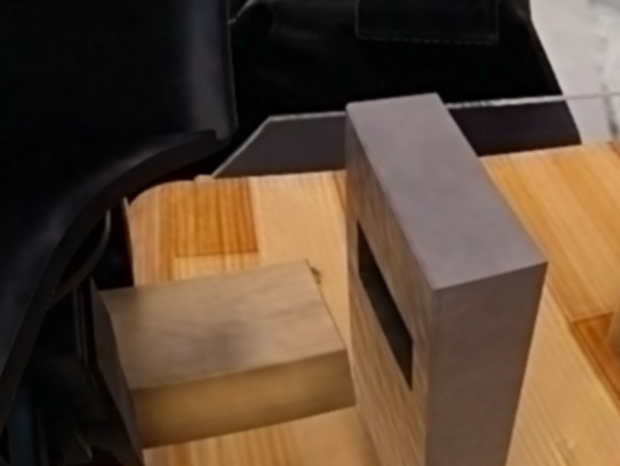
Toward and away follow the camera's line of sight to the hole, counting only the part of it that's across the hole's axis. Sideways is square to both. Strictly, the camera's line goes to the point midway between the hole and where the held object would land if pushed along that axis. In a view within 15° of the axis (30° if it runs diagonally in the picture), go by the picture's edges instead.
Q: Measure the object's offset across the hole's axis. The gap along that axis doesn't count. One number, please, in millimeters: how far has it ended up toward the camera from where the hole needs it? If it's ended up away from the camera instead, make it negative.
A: -4 mm
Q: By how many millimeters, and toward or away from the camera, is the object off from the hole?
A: 4 mm away from the camera.
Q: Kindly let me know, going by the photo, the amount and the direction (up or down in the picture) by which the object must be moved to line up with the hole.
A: Up, 2 mm
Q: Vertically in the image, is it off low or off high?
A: Low
